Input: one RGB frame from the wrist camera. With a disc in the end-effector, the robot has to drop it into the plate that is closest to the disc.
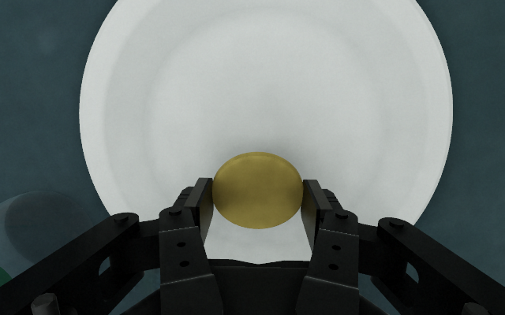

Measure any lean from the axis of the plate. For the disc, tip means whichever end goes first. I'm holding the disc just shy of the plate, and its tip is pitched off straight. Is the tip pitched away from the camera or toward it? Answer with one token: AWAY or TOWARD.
TOWARD

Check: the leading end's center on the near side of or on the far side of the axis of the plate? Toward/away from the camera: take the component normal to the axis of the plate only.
far side

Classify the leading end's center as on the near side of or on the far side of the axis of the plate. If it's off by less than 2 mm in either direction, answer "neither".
far side

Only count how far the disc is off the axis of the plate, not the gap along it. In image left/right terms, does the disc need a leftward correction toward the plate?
No

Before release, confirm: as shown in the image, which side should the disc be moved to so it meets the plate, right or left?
Right
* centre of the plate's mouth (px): (265, 146)
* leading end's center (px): (257, 189)
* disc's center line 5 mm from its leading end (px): (257, 195)
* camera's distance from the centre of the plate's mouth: 16.1 cm
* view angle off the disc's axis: 37.7°
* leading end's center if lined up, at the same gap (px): (265, 149)
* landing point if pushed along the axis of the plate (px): (257, 184)
